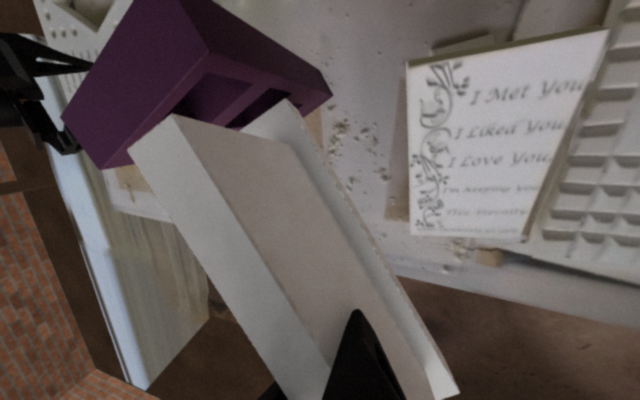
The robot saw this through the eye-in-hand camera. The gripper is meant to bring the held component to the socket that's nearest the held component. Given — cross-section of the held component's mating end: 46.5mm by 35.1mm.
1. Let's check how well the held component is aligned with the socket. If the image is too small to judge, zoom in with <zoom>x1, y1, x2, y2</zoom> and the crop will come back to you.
<zoom>170, 40, 430, 300</zoom>
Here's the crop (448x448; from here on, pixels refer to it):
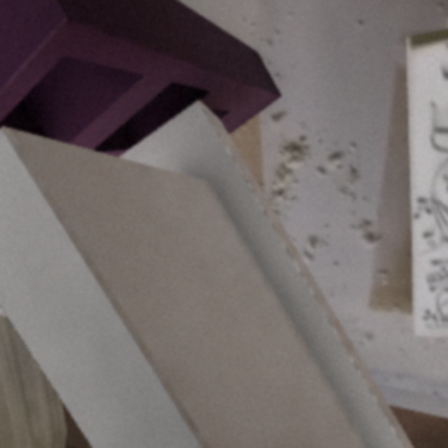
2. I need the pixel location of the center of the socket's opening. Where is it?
(152, 120)
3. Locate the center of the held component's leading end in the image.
(168, 138)
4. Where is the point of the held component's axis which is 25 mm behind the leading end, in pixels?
(196, 185)
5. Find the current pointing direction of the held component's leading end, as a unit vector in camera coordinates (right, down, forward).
[-0.51, -0.86, -0.06]
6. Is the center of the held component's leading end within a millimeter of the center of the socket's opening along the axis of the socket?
no
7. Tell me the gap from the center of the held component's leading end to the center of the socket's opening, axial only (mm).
9.9
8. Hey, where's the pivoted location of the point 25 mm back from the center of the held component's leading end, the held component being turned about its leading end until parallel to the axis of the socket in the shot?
(197, 185)
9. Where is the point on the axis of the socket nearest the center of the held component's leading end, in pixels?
(164, 140)
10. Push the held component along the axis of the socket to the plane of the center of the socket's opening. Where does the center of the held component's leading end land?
(156, 118)
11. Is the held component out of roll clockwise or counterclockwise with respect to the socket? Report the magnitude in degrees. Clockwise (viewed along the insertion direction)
12 degrees clockwise
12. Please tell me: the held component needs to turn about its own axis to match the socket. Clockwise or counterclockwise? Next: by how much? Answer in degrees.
12 degrees counterclockwise
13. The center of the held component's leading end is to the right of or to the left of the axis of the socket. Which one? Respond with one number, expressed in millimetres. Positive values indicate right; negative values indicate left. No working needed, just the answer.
2.0
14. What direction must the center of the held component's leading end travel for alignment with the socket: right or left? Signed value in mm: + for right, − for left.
-2.0
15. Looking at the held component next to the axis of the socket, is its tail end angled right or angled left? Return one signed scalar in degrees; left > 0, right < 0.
0
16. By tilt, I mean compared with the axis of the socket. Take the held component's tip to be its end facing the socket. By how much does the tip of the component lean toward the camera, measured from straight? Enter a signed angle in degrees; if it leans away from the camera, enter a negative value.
-5°
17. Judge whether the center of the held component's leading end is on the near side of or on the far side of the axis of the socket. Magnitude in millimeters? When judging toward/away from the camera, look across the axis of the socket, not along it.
Hard to tell from this view: somewhere between 3.0 mm to the near side and 8.0 mm to the far side. A closer look or another angle would help.
